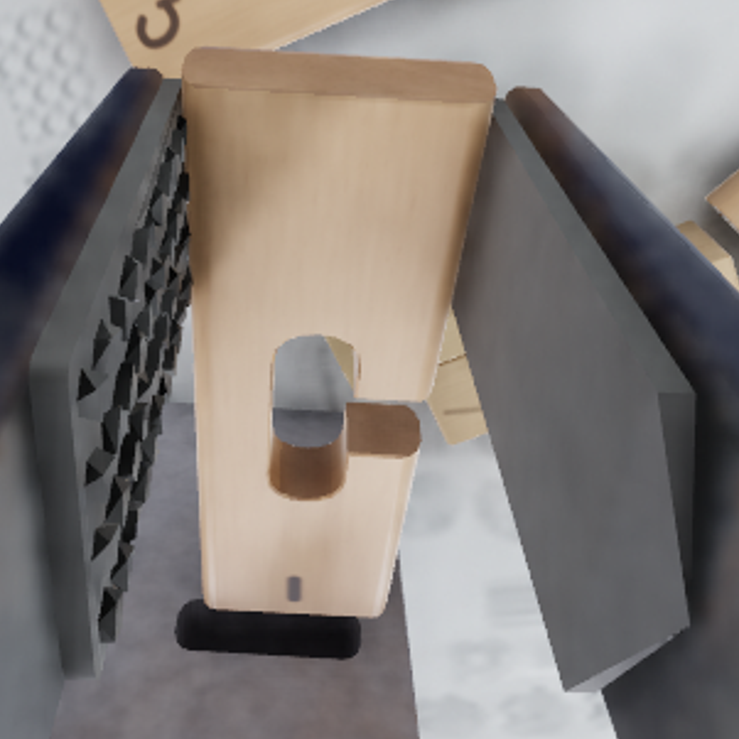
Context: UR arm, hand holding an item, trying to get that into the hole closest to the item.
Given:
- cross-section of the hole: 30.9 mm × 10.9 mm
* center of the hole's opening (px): (268,628)
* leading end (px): (295,588)
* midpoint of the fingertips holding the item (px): (328,196)
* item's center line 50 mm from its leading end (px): (313,371)
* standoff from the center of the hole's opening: 11.2 mm
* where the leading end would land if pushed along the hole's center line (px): (291,639)
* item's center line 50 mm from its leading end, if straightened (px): (313,309)
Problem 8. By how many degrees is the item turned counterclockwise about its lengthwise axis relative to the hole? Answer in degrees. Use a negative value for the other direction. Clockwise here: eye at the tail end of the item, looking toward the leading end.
+1
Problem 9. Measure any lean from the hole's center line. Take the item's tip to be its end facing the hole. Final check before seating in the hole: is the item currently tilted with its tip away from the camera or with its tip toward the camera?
It is tilted with its tip 15° away from the camera.
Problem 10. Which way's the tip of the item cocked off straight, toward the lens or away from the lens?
Away
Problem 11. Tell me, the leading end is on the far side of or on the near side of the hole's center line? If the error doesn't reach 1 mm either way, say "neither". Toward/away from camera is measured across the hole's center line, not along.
near side
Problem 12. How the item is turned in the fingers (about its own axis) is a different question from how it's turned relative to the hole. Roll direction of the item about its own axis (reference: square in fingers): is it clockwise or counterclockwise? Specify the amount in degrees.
clockwise, 1°
